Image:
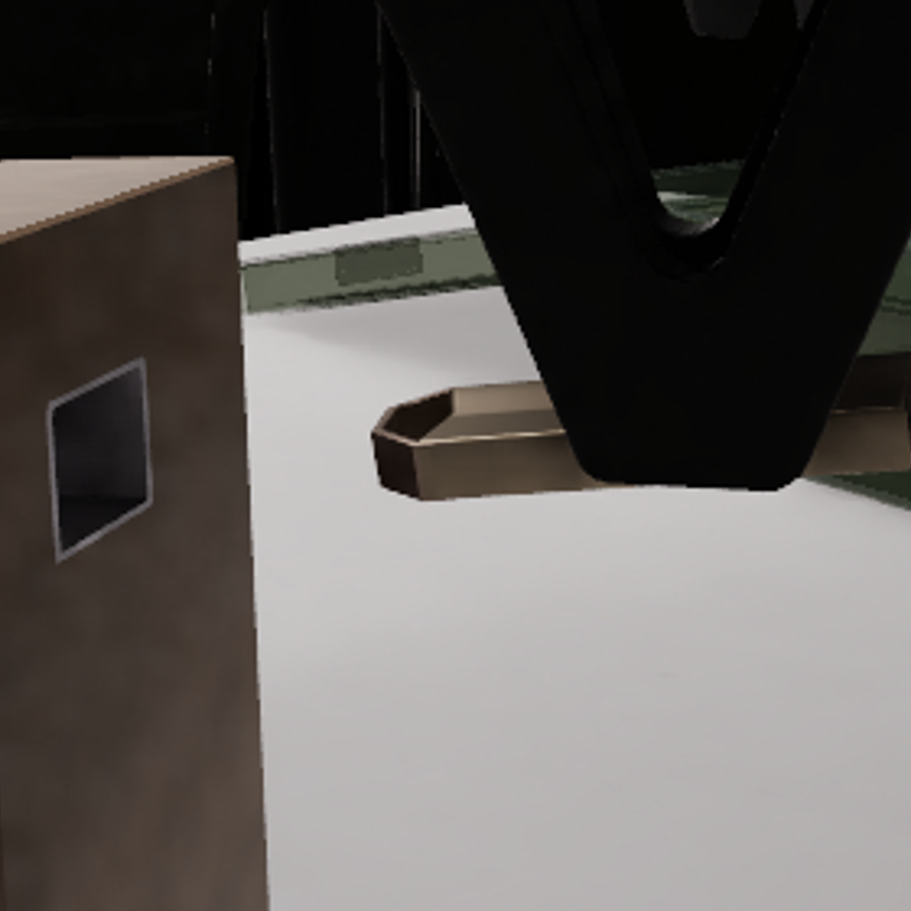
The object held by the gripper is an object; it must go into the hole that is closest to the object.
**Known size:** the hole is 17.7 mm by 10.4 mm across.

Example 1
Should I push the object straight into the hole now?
No. Swing the object's back end 5 deg down in the image, pivoting on its leading end. Turn it 9 deg clockwise, as seen from its back end. Shift the object 5 mm closer to the camera. Then guide it straight in.
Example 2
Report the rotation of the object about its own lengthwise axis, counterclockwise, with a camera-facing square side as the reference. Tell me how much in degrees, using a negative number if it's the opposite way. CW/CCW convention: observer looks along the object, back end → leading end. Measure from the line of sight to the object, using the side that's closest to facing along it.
+20
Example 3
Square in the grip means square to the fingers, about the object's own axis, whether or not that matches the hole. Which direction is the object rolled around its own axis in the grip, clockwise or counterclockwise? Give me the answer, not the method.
Counterclockwise
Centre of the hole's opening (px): [102, 456]
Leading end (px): [383, 447]
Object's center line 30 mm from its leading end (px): [804, 417]
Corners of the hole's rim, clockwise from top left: [51, 409], [141, 364], [148, 499], [60, 554]
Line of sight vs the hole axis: 68 deg
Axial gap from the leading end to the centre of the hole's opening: 20 mm
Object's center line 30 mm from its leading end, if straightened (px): [805, 455]
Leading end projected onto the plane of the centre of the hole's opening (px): [128, 442]
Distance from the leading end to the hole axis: 5 mm
